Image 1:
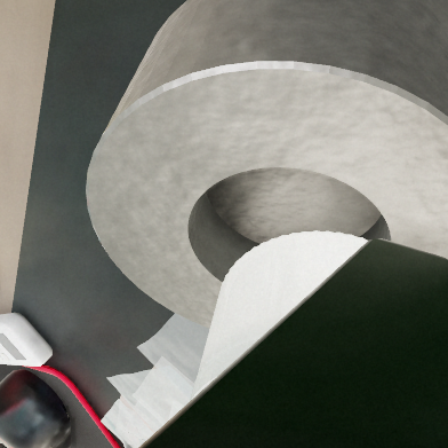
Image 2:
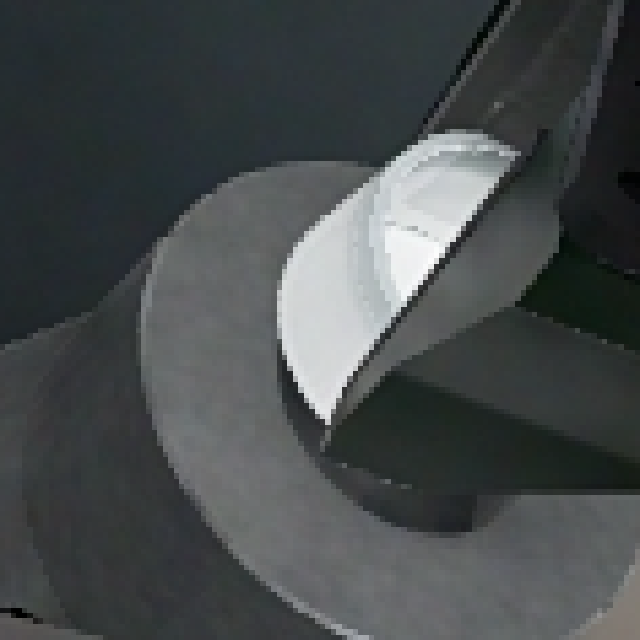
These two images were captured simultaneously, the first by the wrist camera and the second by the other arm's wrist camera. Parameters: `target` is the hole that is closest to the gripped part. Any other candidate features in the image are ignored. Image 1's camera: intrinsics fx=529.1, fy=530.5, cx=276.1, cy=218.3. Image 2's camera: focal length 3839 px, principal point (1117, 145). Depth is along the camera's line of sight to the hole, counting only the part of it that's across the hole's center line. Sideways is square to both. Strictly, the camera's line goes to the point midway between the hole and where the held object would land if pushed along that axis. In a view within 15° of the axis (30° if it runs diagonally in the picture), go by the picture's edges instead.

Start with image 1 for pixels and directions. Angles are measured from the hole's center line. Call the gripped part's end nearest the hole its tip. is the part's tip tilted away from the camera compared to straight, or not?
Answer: yes
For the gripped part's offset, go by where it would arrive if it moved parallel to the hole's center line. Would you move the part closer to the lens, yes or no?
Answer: Yes
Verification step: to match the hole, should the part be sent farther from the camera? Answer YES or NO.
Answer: NO
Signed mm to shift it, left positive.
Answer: 6 mm
